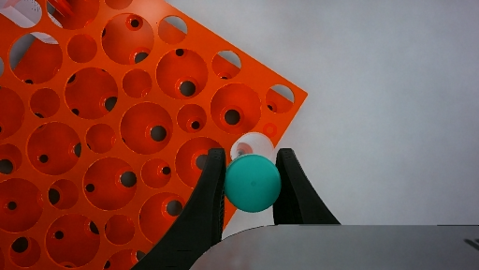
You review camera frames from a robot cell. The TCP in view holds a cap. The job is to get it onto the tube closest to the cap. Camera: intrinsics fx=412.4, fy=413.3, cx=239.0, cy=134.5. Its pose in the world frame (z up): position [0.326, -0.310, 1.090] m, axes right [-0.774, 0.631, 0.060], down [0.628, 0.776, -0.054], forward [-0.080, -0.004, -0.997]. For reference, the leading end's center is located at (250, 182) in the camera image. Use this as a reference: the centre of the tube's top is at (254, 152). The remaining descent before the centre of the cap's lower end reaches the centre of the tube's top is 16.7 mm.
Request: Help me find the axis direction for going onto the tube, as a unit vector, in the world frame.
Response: [0.00, 0.00, -1.00]

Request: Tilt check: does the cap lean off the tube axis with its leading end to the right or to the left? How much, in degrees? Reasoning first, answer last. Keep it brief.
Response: Leading end at (250, 182)
10 mm back along its center line: (252, 183)
If it were straight, that would be at (253, 183)
The difference has a component of 0.5 px to the left
At about 2.85 px/mm, that's 0.5 / 2.85 = 0.2 mm
Its rear end leans asin(0.2 / 10) = 1° that way, so its leading end points to the right
=> Right, 1°

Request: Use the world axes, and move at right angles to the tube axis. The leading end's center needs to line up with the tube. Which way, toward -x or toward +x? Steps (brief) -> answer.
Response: Move to the right ≈ 3.0 mm, along [-0.78, 0.63, 0.00]
Move toward the bottom of the picture ≈ -11.4 mm, along [0.63, 0.78, 0.00]
x: 3.0 × -0.78 + -11.4 × 0.63 = -9.5 mm
=> -x

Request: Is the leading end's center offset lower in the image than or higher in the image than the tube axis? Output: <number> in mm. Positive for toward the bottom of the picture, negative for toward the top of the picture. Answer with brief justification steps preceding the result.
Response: Leading end at (250, 182), tube at (254, 152)
Gap along the axis ≈ 16.7 mm
Pushed straight on, it lands at (247, 179)
Its miss has a component of 27.5 px toward the bottom of the picture
Scale that way ≈ 2.42 px/mm
Offset = 27.5 / 2.42 = 11.4 mm
=> 11.4

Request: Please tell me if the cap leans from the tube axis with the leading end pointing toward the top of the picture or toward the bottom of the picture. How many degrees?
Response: 0°

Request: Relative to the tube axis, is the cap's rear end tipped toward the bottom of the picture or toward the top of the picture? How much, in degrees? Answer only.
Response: 0°

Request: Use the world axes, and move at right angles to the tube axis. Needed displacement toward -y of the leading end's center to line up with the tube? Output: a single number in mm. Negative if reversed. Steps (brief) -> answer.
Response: Move to the right ≈ 3.0 mm, along [-0.78, 0.63, 0.00]
Move toward the bottom of the picture ≈ -11.4 mm, along [0.63, 0.78, 0.00]
y: 3.0 × 0.63 + -11.4 × 0.78 = -7.0 mm
=> 7.0

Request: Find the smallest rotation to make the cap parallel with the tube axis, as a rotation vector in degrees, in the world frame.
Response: [-1, -1, 0]

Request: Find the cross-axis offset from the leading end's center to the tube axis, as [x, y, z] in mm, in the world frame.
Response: [-9.5, -6.9, 0.0]
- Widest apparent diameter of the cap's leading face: 57 px
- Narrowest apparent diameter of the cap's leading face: 56 px
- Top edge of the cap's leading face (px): (250, 153)
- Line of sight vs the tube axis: 6°
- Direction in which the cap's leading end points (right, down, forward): [-0.04, 0.06, 1.00]
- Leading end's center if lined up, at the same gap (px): (258, 151)
